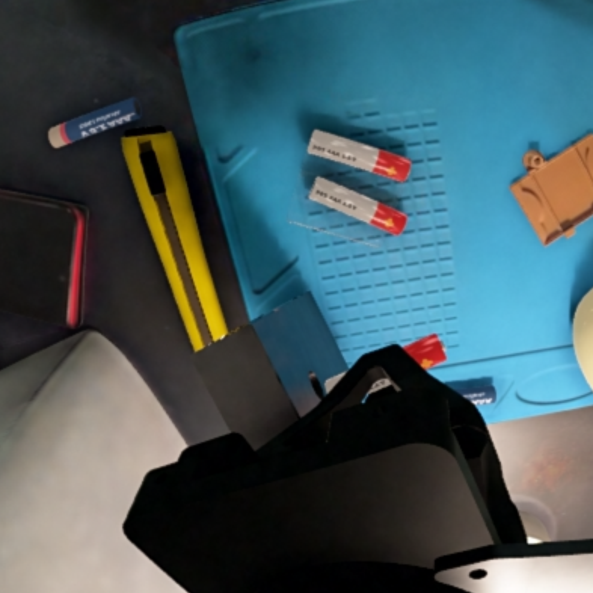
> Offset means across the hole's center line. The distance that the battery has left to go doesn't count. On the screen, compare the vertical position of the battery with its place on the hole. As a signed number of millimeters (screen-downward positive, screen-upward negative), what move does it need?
-4.9 mm
